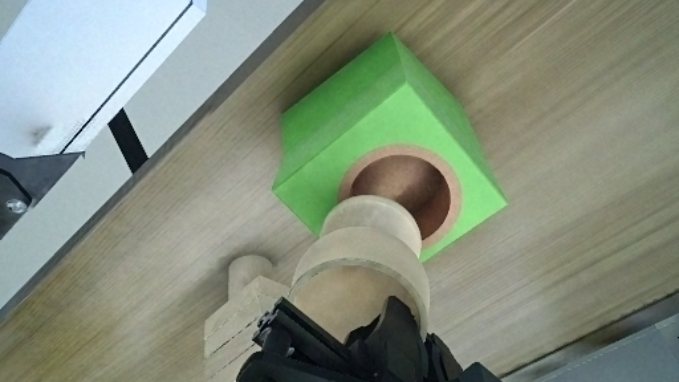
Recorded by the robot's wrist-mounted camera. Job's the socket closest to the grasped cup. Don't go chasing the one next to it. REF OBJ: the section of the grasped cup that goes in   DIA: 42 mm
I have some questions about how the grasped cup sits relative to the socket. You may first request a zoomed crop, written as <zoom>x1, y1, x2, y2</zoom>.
<zoom>200, 62, 520, 382</zoom>
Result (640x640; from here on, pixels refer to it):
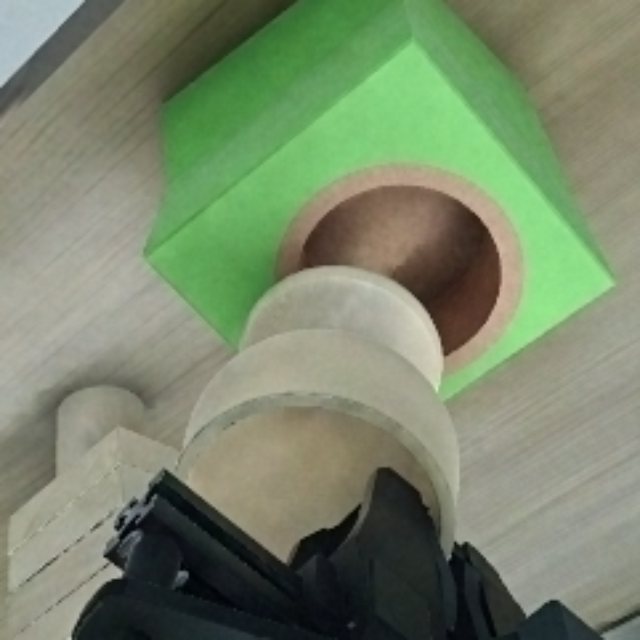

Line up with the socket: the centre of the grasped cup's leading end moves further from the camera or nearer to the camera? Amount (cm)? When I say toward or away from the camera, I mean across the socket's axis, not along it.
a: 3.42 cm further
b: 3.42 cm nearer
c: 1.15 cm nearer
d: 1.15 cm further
c

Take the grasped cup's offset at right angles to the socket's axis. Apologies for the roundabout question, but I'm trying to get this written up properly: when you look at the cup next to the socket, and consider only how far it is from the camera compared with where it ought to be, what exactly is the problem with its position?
It's too far from the camera

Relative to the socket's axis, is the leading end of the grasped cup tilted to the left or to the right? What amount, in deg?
5 degrees right

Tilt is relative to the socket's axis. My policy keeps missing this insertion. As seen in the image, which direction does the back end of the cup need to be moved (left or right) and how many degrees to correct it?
Right, 5 degrees

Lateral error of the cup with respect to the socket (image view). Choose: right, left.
Left

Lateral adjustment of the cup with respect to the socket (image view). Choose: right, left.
Right

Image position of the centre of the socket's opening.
(398, 279)

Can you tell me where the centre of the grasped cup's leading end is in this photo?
(340, 358)

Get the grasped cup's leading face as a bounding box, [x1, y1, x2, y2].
[239, 264, 442, 445]

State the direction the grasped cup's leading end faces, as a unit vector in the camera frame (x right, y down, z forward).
[0.13, -0.38, 0.92]

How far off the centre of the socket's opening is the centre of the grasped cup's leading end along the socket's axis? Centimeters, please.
1.16 cm

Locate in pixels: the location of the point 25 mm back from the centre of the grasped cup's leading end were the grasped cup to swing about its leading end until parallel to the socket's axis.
(340, 426)

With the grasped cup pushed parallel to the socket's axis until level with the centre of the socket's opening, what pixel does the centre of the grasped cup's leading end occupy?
(339, 330)
